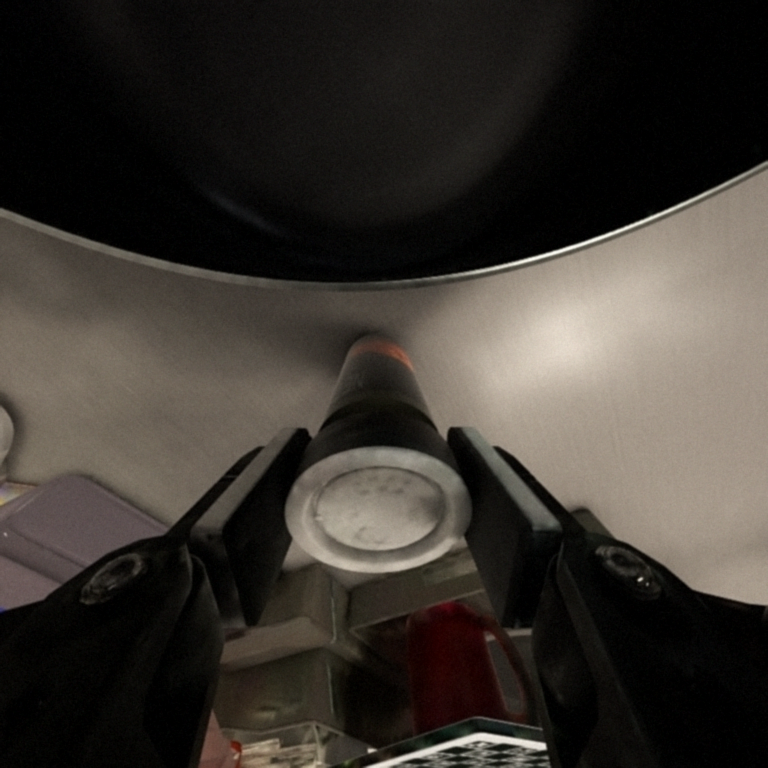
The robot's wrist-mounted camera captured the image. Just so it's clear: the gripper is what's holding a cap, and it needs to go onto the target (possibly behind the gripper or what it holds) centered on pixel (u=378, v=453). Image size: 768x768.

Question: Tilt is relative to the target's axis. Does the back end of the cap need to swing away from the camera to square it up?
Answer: No

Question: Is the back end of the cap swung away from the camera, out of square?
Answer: Yes

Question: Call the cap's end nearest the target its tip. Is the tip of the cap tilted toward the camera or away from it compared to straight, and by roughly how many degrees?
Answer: Toward the camera, 2°

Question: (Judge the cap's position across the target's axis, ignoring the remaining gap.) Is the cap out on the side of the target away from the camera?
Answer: No

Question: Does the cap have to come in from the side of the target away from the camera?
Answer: No

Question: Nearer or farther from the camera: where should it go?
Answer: farther
